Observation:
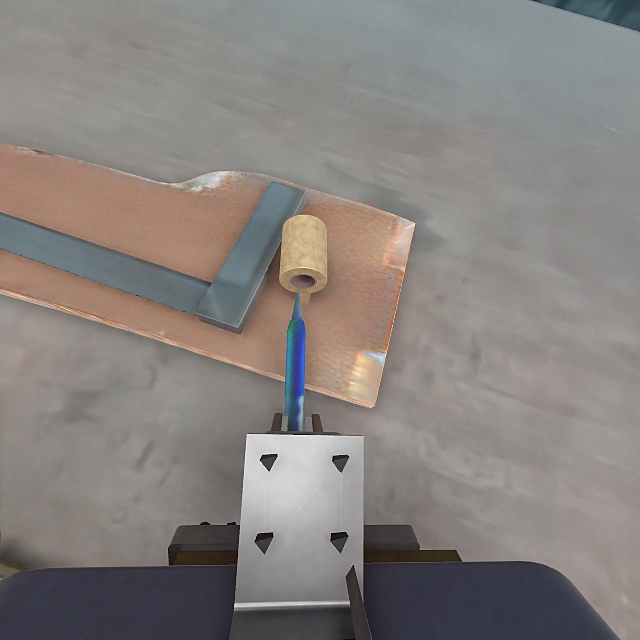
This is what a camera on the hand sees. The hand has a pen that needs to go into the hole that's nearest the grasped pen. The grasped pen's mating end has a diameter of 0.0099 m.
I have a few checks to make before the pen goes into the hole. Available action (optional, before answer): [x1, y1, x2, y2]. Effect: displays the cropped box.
[240, 220, 360, 340]
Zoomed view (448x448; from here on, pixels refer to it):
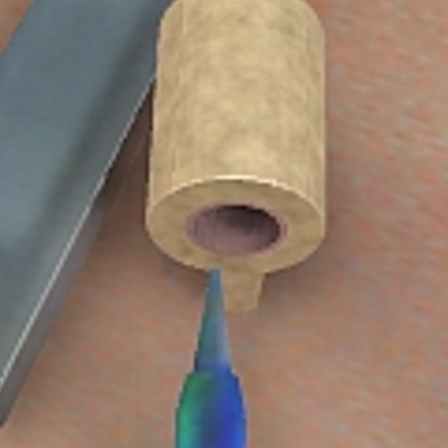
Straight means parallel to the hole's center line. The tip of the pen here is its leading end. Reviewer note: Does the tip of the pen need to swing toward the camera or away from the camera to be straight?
The tip needs to swing 12° away from the camera.
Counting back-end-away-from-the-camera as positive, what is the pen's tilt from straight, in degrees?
12 degrees
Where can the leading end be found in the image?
(215, 269)
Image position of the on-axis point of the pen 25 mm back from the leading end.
(210, 416)
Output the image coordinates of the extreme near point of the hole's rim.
(237, 204)
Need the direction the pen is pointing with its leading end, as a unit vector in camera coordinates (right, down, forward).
[0.01, -0.97, 0.23]
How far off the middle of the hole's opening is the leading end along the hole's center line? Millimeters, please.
10.0 mm
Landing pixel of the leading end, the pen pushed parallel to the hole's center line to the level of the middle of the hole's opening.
(217, 218)
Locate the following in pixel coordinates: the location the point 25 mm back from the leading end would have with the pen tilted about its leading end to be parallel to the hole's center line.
(209, 406)
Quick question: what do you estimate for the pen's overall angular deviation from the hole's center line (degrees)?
12°
